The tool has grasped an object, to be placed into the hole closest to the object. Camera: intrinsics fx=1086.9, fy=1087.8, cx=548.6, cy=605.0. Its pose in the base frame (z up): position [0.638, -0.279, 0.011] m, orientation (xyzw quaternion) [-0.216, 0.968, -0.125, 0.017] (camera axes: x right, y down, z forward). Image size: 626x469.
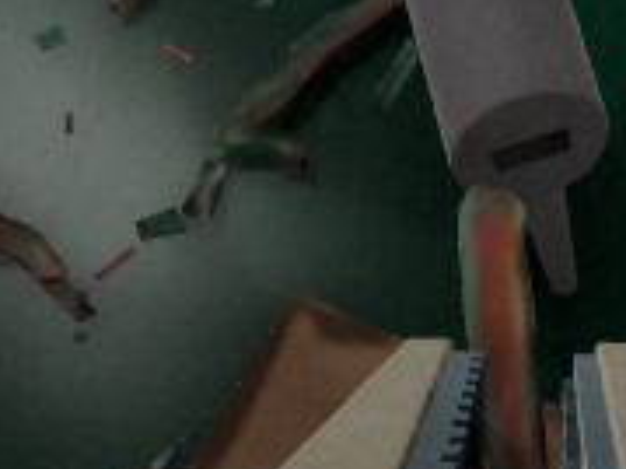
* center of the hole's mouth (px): (530, 151)
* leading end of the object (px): (486, 186)
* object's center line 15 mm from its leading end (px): (502, 334)
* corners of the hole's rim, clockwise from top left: (488, 152), (567, 127), (571, 149), (495, 173)
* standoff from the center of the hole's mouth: 8 mm
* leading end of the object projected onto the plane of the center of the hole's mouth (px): (467, 117)

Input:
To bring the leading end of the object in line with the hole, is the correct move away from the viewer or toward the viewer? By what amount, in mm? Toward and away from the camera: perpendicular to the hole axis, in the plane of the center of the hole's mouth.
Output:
8 mm away

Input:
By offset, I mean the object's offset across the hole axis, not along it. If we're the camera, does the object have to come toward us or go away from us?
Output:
away from us

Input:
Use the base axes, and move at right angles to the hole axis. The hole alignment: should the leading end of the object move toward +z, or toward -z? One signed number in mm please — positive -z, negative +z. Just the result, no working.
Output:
7

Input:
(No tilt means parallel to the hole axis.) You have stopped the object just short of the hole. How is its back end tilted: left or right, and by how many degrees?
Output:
Left, 9°

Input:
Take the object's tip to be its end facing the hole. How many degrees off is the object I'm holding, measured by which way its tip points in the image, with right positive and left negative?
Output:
9°

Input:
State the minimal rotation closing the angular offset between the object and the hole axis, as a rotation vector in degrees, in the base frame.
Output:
[9, 7, 8]

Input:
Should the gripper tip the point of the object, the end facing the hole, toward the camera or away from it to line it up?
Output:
Away from it

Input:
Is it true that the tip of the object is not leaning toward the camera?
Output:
No

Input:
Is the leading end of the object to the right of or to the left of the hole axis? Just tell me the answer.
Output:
left

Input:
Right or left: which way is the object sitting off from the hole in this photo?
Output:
left

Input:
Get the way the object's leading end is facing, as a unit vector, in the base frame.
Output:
[0.51, -0.84, 0.19]

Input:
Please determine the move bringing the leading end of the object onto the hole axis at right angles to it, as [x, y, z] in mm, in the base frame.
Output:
[-5.2, -4.2, -7.3]
